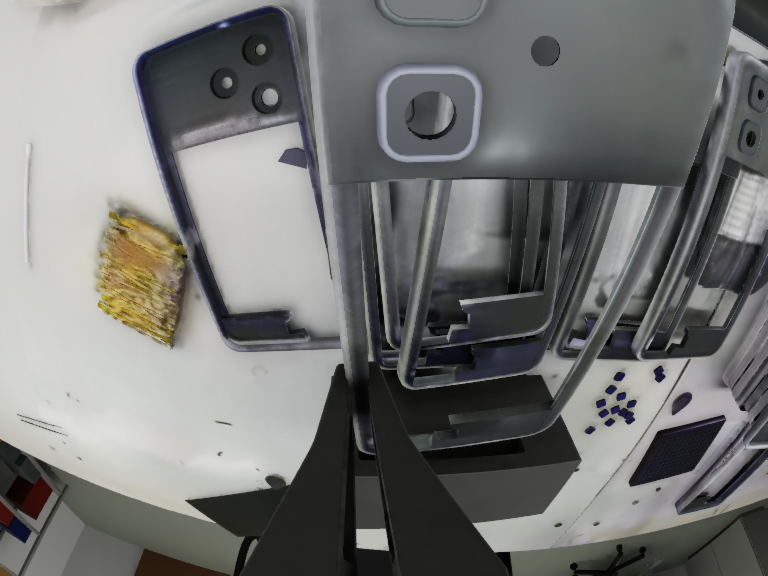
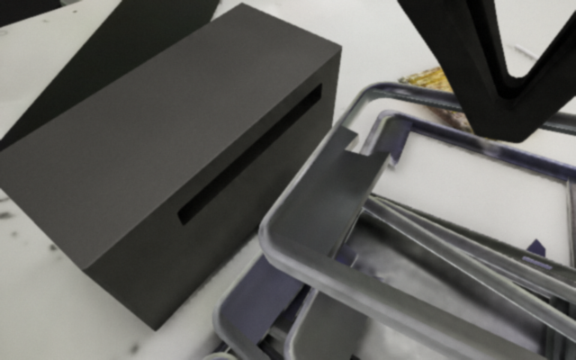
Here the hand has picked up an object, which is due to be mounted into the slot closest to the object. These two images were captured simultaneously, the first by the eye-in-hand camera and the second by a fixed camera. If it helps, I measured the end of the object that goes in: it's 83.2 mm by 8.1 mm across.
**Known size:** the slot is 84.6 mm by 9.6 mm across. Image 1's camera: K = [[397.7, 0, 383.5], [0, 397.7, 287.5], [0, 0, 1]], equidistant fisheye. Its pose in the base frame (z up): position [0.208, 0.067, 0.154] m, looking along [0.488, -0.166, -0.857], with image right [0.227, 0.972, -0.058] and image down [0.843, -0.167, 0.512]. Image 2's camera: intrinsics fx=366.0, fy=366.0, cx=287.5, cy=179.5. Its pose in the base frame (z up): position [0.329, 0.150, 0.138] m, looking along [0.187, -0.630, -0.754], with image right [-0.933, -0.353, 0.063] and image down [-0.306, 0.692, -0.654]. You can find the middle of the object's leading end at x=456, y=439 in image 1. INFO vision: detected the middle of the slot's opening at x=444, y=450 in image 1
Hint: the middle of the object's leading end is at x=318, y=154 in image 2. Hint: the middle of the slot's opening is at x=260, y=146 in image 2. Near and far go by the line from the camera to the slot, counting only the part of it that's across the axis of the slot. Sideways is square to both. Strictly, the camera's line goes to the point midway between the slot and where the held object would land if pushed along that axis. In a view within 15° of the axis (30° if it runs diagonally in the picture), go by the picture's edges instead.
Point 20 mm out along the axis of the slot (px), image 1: x=452, y=425
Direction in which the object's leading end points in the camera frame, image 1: [0.01, 0.72, 0.69]
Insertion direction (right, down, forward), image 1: [-0.07, 0.85, 0.51]
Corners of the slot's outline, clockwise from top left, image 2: x=176, y=212, x=322, y=81, x=321, y=98, x=183, y=226
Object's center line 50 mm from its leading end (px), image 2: x=472, y=202
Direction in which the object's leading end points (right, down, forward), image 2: [-0.82, -0.30, 0.49]
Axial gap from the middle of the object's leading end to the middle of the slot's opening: 26 mm
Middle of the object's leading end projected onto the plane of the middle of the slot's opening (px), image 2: x=261, y=121
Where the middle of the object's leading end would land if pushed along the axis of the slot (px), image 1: x=445, y=471

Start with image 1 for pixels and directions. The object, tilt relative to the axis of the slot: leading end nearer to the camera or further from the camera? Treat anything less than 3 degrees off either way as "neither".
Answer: Further

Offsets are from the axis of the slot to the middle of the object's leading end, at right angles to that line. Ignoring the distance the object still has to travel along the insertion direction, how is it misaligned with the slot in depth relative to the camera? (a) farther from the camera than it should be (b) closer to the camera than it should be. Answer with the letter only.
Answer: b

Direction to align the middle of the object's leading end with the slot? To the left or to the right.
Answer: Left

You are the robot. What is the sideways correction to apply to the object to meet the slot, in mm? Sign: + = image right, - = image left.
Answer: -3 mm

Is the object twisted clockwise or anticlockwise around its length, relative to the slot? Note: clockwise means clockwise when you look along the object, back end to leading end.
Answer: Anticlockwise

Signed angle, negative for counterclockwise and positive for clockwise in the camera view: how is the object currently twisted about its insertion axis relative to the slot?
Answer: -2°

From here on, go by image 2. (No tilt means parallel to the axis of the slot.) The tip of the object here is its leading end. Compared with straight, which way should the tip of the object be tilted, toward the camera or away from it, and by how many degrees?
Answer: Toward the camera, 7°

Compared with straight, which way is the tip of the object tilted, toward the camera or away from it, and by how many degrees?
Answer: Away from the camera, 7°
